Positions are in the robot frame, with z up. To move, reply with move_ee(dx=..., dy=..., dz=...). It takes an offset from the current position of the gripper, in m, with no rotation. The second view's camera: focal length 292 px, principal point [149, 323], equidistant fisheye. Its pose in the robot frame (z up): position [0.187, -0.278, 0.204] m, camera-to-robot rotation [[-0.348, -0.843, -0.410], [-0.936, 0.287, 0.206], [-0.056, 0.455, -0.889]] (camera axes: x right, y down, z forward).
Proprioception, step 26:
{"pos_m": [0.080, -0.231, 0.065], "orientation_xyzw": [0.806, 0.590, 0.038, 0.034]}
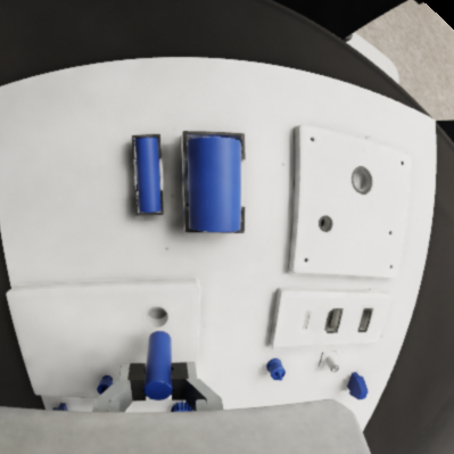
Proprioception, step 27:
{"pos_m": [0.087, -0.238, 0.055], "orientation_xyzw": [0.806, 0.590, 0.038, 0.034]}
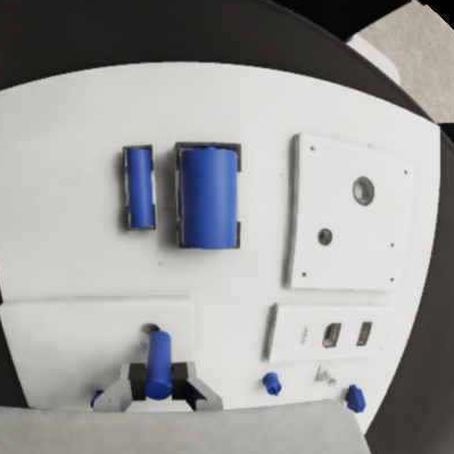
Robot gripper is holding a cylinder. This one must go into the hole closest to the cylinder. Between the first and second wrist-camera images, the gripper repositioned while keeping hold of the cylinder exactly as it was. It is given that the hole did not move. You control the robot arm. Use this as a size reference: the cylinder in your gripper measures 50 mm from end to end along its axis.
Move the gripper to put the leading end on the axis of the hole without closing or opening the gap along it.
move_ee(dx=0.003, dy=0.007, dz=0.000)
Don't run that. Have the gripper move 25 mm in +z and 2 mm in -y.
move_ee(dx=0.000, dy=-0.002, dz=0.025)
